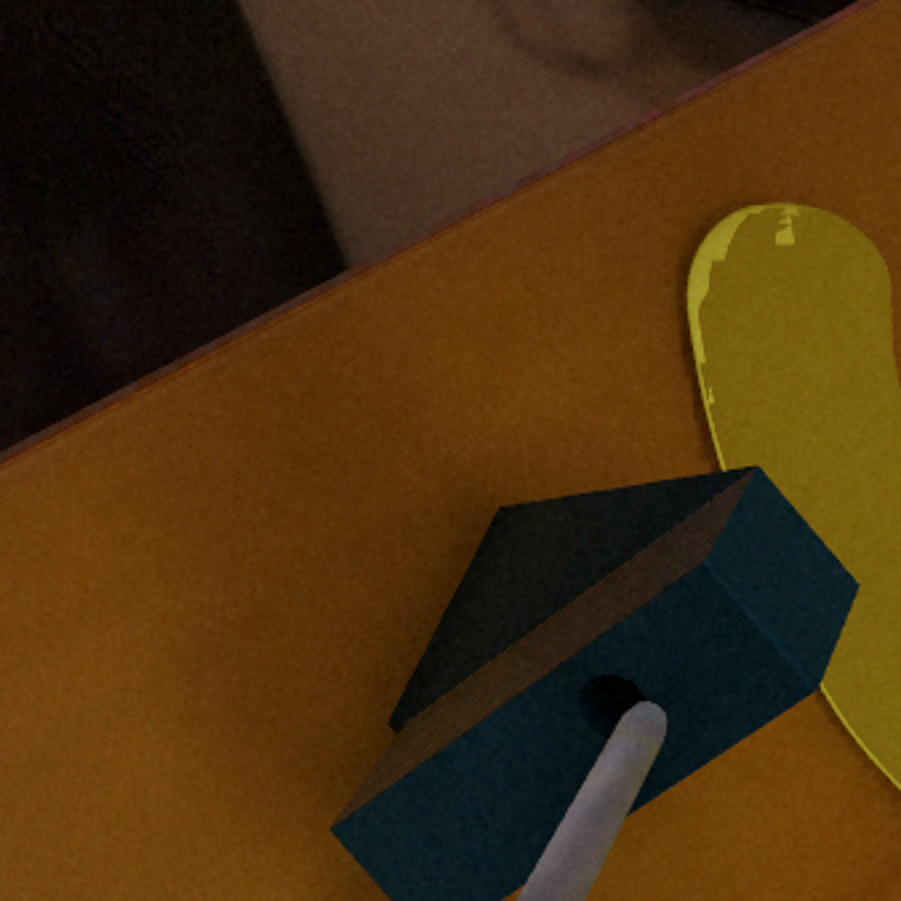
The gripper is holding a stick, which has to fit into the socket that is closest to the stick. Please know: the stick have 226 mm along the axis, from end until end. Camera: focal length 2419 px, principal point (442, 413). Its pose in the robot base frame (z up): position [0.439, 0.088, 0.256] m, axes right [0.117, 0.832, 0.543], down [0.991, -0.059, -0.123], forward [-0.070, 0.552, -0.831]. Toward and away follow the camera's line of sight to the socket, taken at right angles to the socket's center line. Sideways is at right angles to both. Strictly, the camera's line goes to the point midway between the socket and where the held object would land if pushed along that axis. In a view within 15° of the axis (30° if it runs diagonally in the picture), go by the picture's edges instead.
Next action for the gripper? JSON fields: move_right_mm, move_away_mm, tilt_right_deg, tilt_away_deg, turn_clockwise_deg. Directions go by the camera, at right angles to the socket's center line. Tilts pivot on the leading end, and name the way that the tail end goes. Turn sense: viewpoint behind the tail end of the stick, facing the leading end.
{"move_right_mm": -3.8, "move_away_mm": 1.8, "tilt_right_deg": 0, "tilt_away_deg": -5, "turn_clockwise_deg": 0}

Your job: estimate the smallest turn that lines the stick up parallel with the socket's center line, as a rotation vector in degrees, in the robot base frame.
[-3, -3, -2]

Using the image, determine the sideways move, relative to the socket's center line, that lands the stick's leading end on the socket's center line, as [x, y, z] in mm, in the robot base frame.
[-0.9, -2.6, -3.2]
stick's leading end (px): (650, 713)
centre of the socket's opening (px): (613, 706)
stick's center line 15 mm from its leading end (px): (610, 789)
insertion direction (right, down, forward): [0.31, -0.33, 0.89]
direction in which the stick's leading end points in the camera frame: [0.34, -0.40, 0.85]
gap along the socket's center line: 0.5 mm
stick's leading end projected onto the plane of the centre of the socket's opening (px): (652, 711)
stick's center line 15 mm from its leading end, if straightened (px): (615, 780)
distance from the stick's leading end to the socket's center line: 4.2 mm
